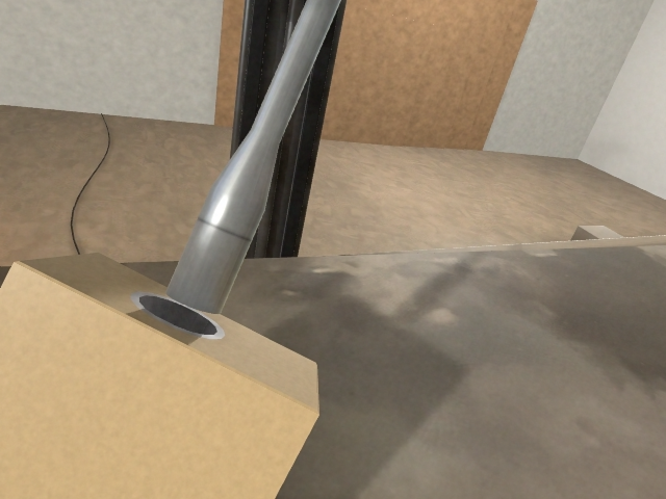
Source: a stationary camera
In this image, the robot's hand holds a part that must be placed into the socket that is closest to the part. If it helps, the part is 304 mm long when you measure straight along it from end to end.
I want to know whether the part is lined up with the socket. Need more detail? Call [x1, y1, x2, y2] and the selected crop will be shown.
[80, 160, 330, 410]
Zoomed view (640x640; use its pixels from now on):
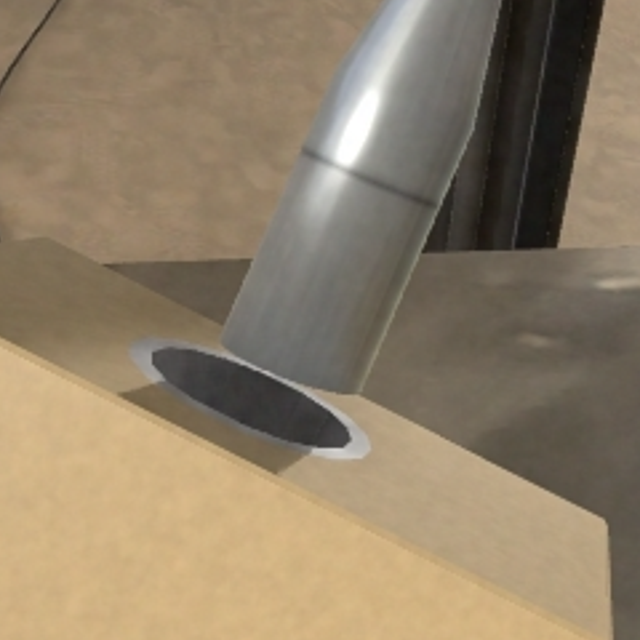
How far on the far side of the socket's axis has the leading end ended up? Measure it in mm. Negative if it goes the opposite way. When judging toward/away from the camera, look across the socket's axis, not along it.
+3.0
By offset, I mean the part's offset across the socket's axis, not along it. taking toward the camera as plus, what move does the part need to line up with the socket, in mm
+3.0 mm
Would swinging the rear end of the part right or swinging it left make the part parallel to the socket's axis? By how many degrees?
5.8° right
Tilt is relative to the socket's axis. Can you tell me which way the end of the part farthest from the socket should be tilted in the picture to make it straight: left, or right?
Right
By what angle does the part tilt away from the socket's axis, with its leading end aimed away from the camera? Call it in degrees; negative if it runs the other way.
-3.3
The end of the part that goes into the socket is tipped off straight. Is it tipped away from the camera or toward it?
toward
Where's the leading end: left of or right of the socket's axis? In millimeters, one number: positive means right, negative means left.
+1.8
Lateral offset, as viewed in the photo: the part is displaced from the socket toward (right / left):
Right
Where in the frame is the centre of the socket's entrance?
[254, 397]
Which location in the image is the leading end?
[290, 367]
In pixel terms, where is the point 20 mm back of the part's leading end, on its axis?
[362, 186]
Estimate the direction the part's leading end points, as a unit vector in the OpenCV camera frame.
[-0.37, 0.93, -0.02]
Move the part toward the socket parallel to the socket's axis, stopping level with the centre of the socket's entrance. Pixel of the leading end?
[275, 397]
